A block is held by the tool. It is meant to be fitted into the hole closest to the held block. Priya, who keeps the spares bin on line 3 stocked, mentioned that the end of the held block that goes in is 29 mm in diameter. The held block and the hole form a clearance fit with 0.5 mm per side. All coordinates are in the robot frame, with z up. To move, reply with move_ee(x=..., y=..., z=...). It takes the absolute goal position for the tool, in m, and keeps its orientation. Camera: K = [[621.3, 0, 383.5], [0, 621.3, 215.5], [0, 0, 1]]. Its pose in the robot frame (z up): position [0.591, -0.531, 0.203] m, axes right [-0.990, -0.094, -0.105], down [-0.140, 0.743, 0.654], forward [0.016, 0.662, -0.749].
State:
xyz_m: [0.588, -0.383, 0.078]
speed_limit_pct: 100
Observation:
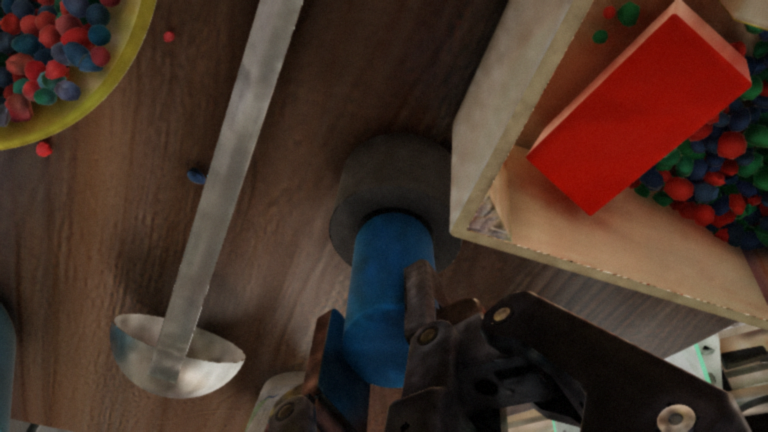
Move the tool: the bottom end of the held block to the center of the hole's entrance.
move_ee(x=0.588, y=-0.383, z=0.073)
